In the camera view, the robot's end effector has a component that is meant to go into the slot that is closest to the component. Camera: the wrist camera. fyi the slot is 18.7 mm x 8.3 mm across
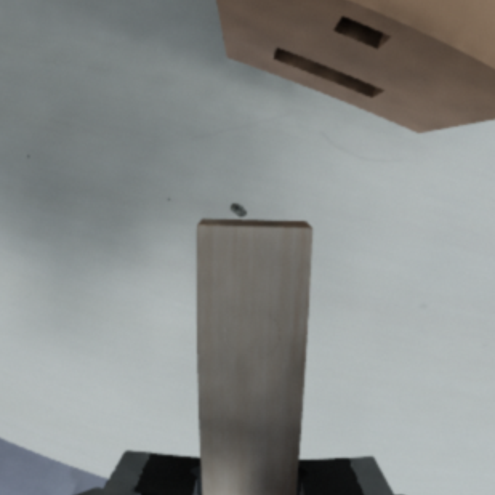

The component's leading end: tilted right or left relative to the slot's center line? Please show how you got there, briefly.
Leading end at (254, 222)
50 mm back along its center line: (248, 481)
If it were straight, that would be at (163, 470)
The difference has a component of 83.7 px right
At about 5.31 px/mm, that's 83.7 / 5.31 = 15.8 mm
Its tail end leans asin(15.8 / 50) = 18° that way, so its leading end points left
Answer: Left

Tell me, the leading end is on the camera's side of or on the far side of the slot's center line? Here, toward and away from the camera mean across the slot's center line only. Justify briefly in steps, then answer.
Leading end at (254, 222), slot at (326, 73)
Gap along the axis ≈ 27.0 mm
Pushed straight in, it lands at (314, 63)
Its miss has a component of 4.8 px towards the camera
Scale that way ≈ 1.51 px/mm
Offset = 4.8 / 1.51 = 3.2 mm
Answer: Camera's side

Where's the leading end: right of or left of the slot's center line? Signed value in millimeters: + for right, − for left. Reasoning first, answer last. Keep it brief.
Leading end at (254, 222), slot at (326, 73)
Gap along the axis ≈ 27.0 mm
Pushed straight in, it lands at (314, 63)
Its miss has a component of 14.9 px left
Scale that way ≈ 6.17 px/mm
Offset = 14.9 / 6.17 = 2.4 mm
Answer: -2.4

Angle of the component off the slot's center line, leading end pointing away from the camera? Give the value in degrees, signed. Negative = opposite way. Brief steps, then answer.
If it were straight, the component would be seen about 96° from end-on
It's seen about 98° from end-on
Its tail end leans 98 - 96 = 2° away from the camera, so its leading end points towards the camera
Answer: -2

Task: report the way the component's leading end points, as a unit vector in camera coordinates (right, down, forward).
[0.04, -0.99, -0.11]
